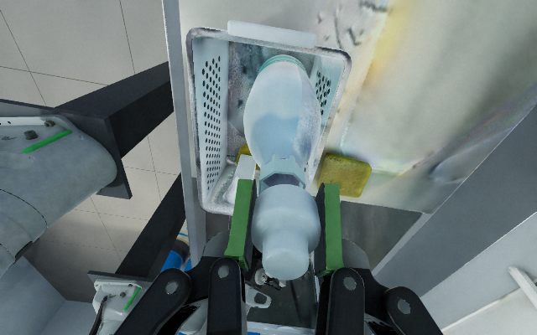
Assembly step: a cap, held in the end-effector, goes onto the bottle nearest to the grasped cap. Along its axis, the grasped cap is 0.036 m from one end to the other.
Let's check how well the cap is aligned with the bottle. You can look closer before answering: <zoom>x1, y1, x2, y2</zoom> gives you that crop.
<zoom>190, 140, 360, 310</zoom>
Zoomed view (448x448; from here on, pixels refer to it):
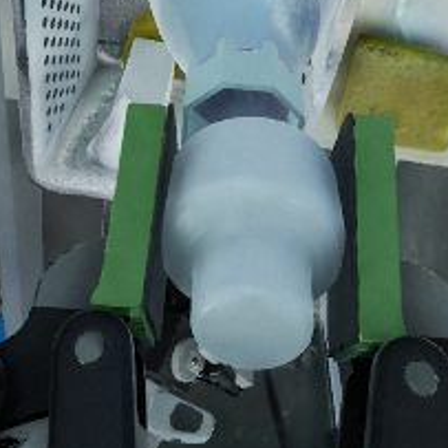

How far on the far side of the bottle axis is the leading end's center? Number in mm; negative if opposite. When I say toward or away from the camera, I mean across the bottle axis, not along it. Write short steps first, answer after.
Leading end at (250, 183), bottle at (241, 132)
Gap along the axis ≈ 13.3 mm
Pushed straight on, it lands at (250, 139)
Its miss has a component of 7.3 px away from the camera
Scale that way ≈ 3.24 px/mm
Offset = 7.3 / 3.24 = 2.3 mm
Answer: +2.3

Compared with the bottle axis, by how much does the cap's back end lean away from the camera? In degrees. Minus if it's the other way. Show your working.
Leading end at (250, 183)
30 mm back along its center line: (251, 302)
If it were straight, that would be at (252, 318)
The difference has a component of 14.9 px towards the camera
At about 3.38 px/mm, that's 14.9 / 3.38 = 4.4 mm
Its back end leans asin(4.4 / 30) = 8° that way, so its leading end points away from the camera
Answer: -8
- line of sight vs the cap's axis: 39 degrees
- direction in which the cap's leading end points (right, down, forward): [0.06, -0.46, 0.88]
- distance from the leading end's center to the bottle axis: 3.0 mm
